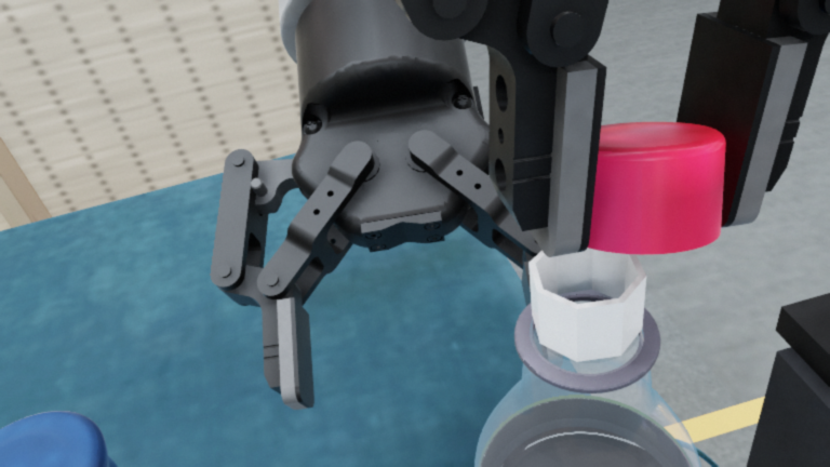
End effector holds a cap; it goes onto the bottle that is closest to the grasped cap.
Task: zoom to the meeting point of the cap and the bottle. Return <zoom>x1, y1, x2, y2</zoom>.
<zoom>420, 0, 830, 410</zoom>
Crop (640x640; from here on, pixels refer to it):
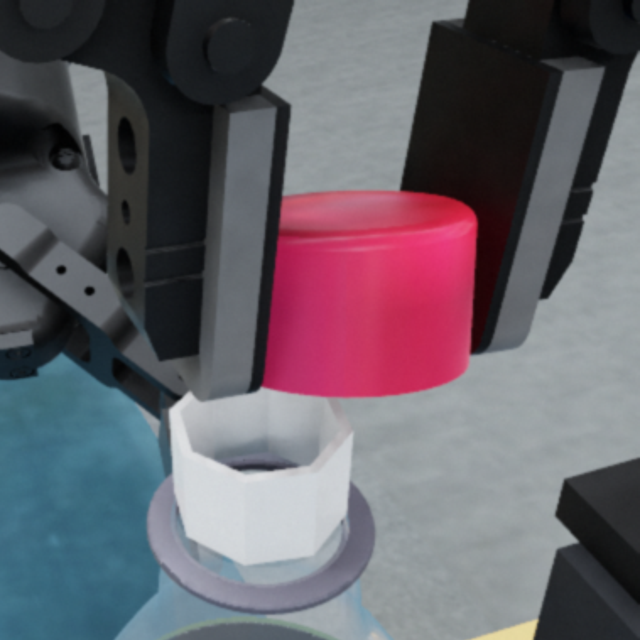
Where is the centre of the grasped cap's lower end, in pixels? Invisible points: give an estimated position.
(340, 357)
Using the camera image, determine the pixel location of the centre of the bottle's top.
(258, 420)
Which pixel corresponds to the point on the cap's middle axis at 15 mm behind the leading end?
(342, 241)
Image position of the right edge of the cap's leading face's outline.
(468, 357)
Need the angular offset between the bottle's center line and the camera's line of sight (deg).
48.5°
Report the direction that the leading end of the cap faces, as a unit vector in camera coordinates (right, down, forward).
[0.09, 0.95, 0.31]
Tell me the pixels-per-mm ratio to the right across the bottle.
7.5
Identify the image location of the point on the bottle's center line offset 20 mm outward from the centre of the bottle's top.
(259, 300)
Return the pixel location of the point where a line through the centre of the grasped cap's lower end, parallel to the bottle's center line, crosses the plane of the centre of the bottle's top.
(336, 422)
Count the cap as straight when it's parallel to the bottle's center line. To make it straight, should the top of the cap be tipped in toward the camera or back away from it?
It should be tipped 19.8 degrees in toward the camera.
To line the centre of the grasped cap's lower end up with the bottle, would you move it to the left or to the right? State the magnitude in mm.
left, 10.1 mm
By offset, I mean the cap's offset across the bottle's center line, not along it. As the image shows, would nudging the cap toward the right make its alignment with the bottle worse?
Yes
